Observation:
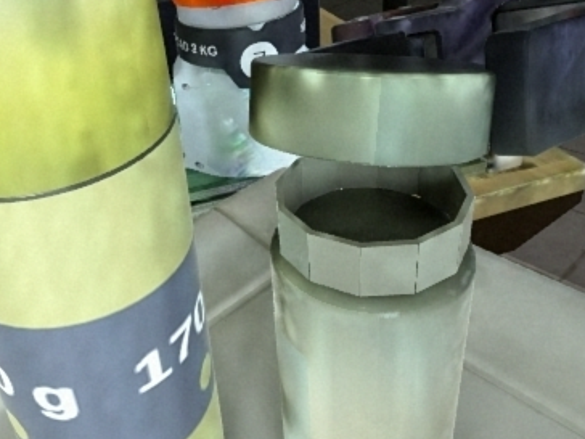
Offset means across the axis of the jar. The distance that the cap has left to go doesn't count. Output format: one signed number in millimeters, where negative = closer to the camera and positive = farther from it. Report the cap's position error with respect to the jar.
-2

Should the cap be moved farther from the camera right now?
Yes

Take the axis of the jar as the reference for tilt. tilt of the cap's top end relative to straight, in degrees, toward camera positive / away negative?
-18°

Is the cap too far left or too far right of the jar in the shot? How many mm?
Left, 1 mm

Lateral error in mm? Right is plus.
-1 mm

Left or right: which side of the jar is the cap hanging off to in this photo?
left

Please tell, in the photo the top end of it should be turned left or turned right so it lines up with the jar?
left

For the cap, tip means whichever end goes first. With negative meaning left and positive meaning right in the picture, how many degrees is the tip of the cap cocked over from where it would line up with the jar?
-4°

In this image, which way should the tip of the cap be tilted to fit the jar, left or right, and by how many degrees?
Right, 4 degrees
